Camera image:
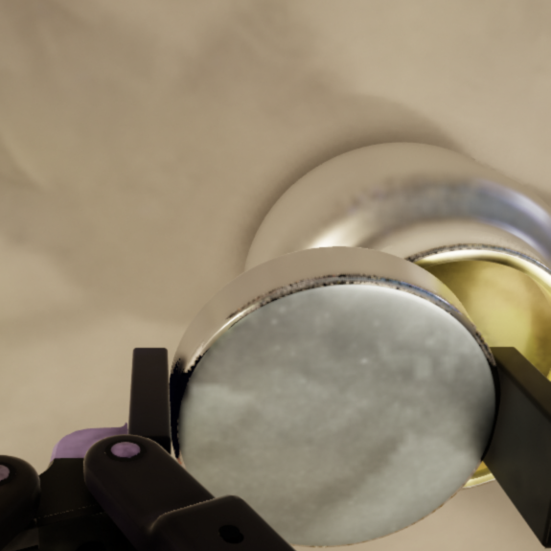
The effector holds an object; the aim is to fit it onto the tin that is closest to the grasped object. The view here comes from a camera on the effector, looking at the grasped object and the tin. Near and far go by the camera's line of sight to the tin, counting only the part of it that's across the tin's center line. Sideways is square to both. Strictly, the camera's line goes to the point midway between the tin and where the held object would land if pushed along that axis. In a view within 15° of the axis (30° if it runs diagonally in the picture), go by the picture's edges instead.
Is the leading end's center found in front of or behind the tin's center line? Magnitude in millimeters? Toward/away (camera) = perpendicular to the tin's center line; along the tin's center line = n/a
In front, 16 mm

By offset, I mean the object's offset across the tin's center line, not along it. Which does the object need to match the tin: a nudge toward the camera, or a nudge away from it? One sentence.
It needs a nudge away from the camera.

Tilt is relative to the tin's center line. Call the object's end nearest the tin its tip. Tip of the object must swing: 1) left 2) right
1

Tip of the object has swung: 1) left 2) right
2

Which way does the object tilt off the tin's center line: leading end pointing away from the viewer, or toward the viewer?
Toward

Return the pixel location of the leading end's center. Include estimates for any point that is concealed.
(323, 388)

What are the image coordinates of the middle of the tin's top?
(455, 376)

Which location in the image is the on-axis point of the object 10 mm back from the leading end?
(332, 416)

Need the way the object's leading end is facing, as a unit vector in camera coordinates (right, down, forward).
[-0.02, -0.46, 0.89]

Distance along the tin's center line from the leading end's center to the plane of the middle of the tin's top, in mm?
6 mm

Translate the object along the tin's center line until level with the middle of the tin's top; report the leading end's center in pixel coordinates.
(318, 374)

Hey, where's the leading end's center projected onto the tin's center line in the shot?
(465, 389)
